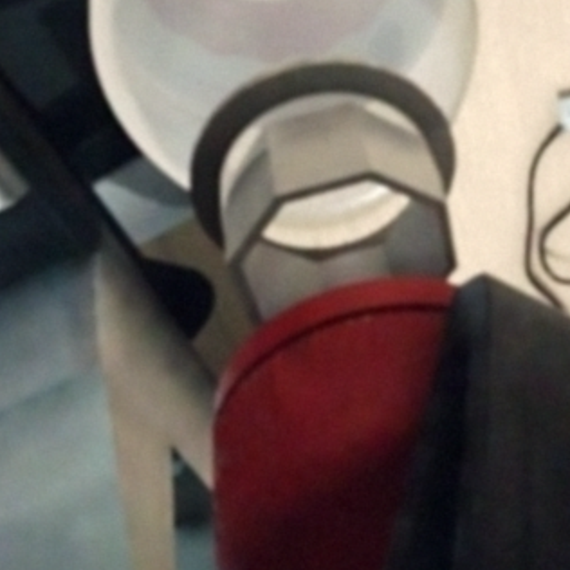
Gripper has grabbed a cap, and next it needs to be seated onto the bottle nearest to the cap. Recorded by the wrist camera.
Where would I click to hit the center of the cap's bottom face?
(379, 397)
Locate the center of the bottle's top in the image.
(349, 266)
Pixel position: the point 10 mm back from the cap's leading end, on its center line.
(396, 489)
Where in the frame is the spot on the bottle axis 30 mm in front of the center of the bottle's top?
(412, 525)
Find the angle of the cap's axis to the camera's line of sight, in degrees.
51
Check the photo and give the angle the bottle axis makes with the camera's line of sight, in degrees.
44
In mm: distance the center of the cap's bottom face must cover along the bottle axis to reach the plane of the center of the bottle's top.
14.6 mm
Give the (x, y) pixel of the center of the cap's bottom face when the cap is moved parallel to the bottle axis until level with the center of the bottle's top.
(354, 291)
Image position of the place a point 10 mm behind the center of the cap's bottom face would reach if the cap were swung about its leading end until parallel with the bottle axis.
(402, 490)
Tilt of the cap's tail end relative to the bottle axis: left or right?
left
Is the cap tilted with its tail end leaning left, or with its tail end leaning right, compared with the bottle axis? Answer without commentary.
left
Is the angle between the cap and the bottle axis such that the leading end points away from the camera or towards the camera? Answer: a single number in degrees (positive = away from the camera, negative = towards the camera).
2
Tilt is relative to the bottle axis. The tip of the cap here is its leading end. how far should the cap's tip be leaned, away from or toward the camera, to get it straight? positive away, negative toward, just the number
-2°
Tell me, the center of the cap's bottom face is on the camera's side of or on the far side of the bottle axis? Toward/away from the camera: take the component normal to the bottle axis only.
far side
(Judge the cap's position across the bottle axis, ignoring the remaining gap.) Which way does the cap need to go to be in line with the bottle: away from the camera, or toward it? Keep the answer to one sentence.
It needs to go toward the camera.
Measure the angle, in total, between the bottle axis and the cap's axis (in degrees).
3
